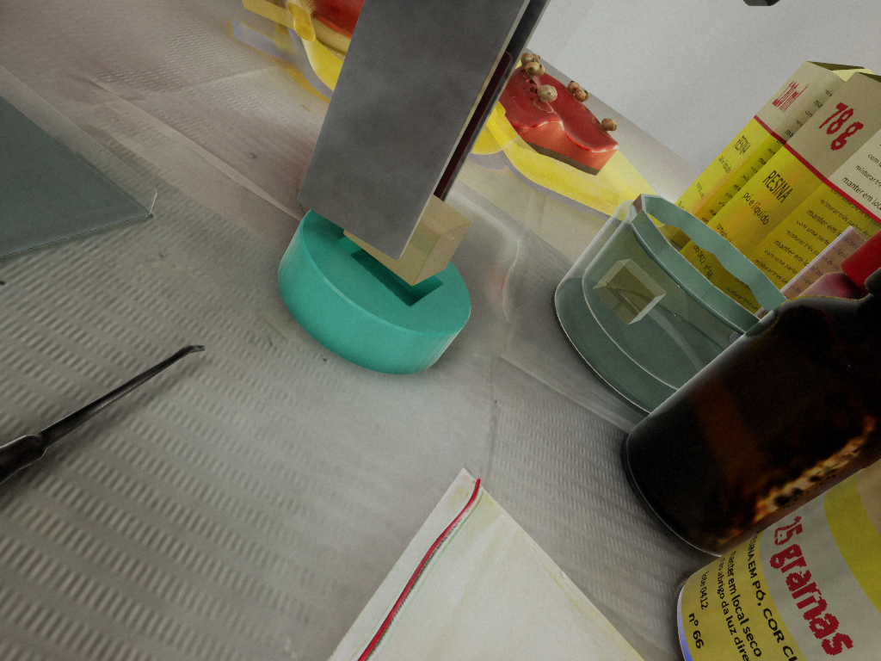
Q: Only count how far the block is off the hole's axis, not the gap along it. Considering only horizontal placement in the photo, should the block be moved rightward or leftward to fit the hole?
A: It should be moved rightward.
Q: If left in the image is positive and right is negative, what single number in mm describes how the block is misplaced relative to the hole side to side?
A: +0.7 mm
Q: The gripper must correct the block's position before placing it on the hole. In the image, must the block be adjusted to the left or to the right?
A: To the right
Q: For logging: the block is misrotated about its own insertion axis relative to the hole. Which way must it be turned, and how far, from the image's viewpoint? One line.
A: counterclockwise 2.4 degrees
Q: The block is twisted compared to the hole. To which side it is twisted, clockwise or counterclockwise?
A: Clockwise
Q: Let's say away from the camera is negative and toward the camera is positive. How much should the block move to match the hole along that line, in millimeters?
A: -1.0 mm
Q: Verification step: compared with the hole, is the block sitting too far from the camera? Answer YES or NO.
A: NO
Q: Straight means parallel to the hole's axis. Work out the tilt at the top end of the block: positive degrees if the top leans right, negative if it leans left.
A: -5.6°
